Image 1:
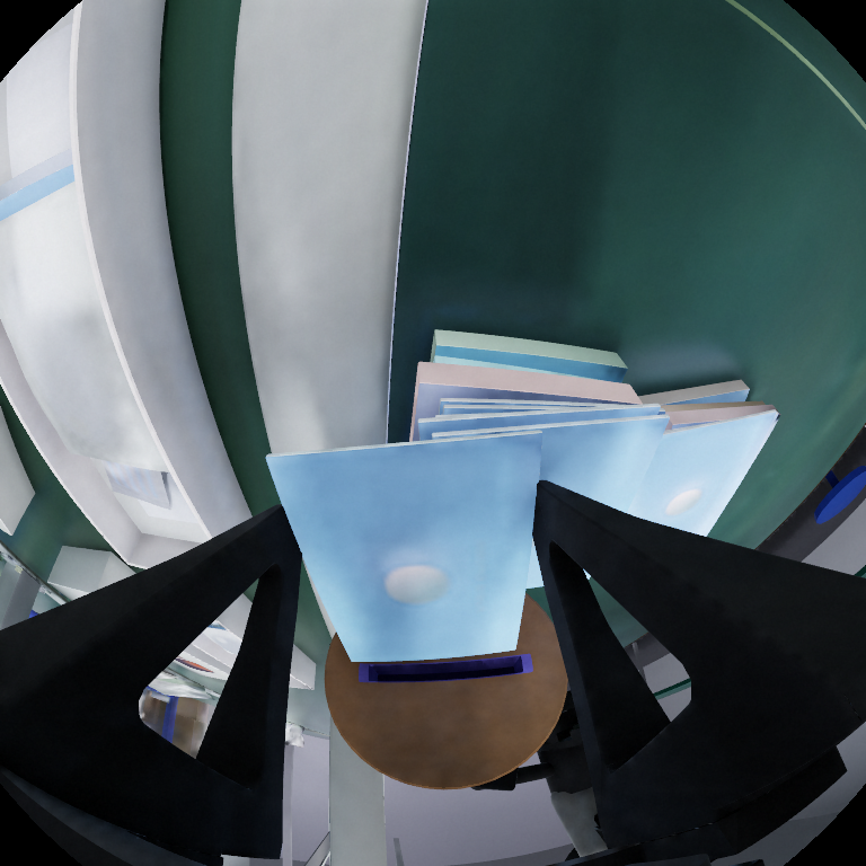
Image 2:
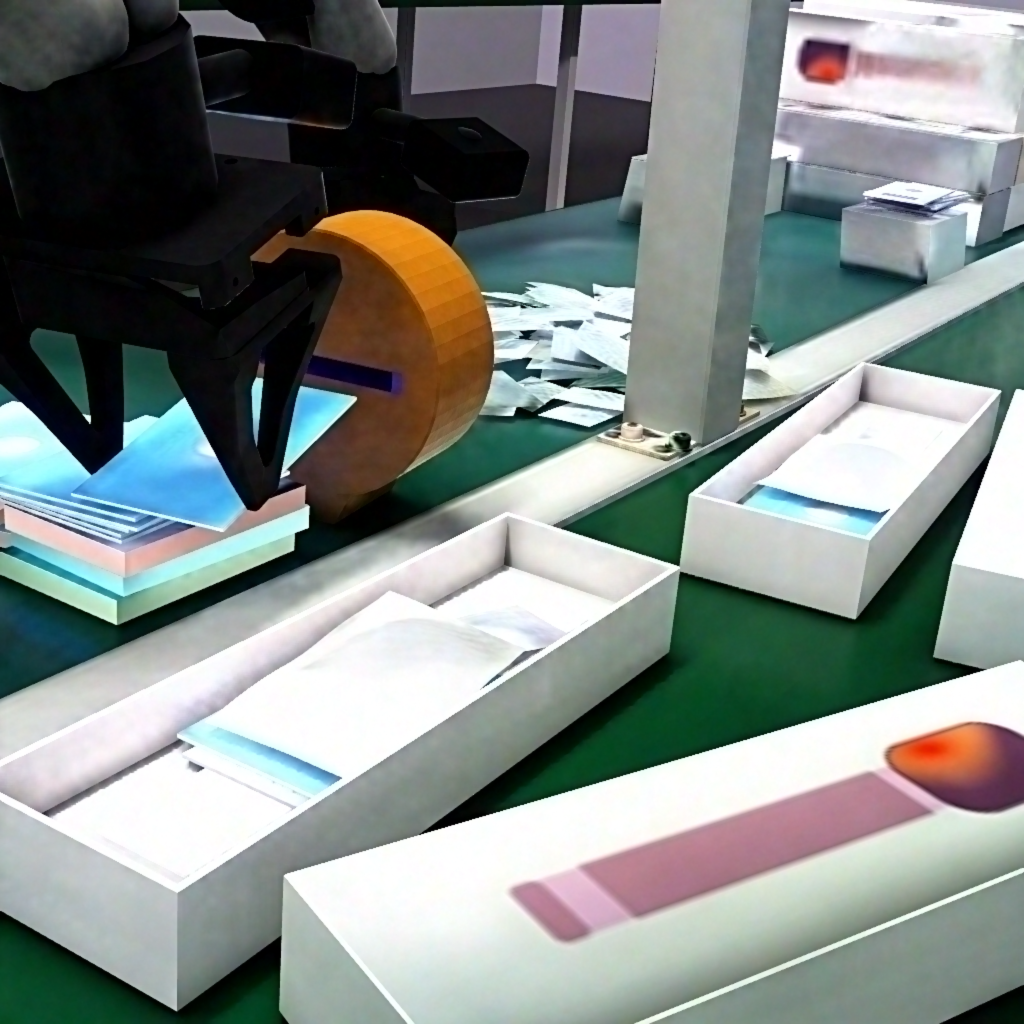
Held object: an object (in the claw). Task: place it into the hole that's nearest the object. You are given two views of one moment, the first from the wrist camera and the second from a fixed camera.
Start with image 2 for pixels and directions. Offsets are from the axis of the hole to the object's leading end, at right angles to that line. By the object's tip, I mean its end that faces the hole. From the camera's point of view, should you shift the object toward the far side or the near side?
The far side
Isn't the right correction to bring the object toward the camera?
No
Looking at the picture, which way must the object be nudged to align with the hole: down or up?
Up
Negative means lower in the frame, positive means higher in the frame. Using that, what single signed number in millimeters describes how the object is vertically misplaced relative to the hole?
-1.8 mm
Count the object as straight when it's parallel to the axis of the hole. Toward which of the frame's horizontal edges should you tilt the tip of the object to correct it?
Toward the bottom edge
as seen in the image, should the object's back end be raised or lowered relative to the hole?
it should be raised.
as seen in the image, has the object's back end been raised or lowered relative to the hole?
it's been lowered.
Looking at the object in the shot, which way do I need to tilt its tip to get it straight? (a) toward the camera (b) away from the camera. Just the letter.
b
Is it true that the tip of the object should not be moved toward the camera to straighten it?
Yes
